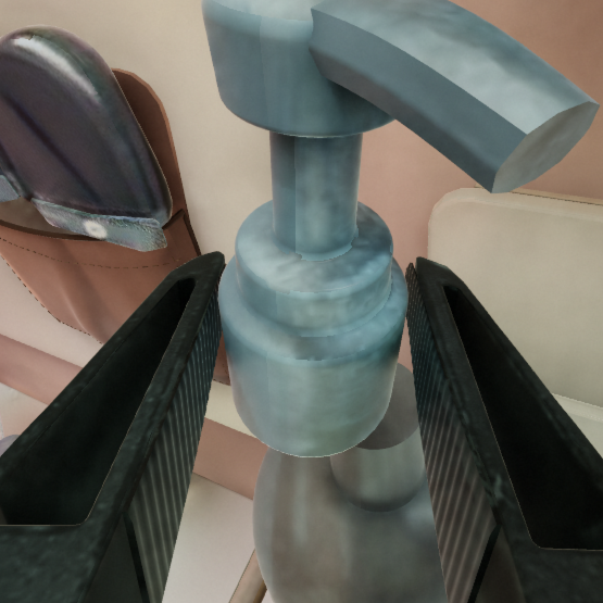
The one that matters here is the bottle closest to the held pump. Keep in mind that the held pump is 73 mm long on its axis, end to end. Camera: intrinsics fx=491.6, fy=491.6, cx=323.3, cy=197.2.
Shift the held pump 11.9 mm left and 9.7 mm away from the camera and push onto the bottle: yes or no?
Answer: No. That move goes the wrong way. Swing the held pump's top 7° left and 3° away from the camera, pivoting on its lower end. Shift the held pump 11.9 mm right and 9.7 mm away from the camera. Then guide it straight on.
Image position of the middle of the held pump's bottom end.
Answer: [312, 378]
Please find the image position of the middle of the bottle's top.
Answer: [372, 399]
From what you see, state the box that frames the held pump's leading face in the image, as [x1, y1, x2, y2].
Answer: [232, 316, 391, 459]
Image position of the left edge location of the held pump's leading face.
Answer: [232, 383]
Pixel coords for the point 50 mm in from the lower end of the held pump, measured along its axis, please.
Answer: [315, 148]
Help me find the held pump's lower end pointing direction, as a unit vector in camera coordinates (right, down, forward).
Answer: [-0.02, 0.80, 0.59]
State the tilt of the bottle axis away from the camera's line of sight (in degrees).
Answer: 33°
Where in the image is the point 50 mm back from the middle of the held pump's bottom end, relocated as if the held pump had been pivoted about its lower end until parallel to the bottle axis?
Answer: [268, 142]
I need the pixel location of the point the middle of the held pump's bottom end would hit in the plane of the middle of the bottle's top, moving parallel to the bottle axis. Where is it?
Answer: [324, 446]
